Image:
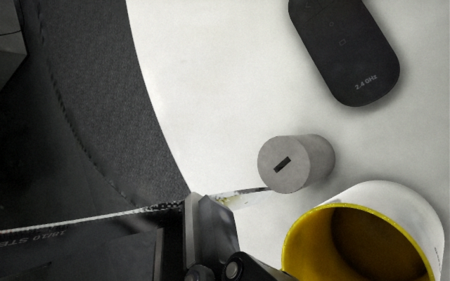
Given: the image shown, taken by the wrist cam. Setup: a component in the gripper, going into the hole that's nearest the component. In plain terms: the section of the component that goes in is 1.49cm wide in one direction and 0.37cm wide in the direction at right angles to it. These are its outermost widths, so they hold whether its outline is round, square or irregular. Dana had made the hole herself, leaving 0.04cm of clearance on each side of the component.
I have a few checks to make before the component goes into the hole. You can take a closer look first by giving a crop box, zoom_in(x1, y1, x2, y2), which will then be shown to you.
zoom_in(210, 140, 320, 250)
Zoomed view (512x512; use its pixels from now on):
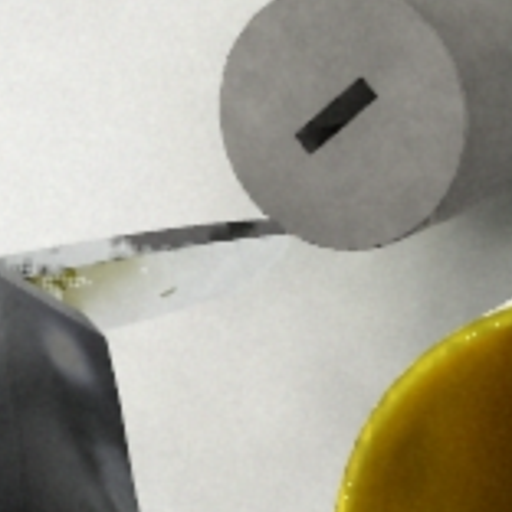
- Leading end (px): (269, 252)
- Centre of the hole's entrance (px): (335, 116)
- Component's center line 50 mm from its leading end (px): (109, 286)
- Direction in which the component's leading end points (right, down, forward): [0.52, 0.06, 0.85]
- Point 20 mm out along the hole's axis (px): (275, 130)
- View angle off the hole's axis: 27 degrees
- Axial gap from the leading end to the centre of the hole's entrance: 14.2 mm
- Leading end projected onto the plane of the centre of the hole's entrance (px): (311, 236)
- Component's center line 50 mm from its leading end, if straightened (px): (81, 322)

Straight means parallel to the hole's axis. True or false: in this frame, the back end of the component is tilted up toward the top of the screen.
True

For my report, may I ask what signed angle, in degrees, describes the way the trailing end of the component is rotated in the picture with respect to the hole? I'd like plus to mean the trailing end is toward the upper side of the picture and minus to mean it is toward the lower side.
+4°

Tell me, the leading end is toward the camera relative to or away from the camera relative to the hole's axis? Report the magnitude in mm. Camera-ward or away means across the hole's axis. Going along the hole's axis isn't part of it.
Away, 10.8 mm

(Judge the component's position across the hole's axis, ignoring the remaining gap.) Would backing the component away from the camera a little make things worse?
Yes

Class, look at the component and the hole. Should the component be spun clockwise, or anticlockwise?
clockwise

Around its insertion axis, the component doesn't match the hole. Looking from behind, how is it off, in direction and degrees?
Counter-clockwise by 11°

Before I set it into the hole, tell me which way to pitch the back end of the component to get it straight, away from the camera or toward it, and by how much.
Away from the camera by 6°

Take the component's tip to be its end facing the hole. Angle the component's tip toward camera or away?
toward
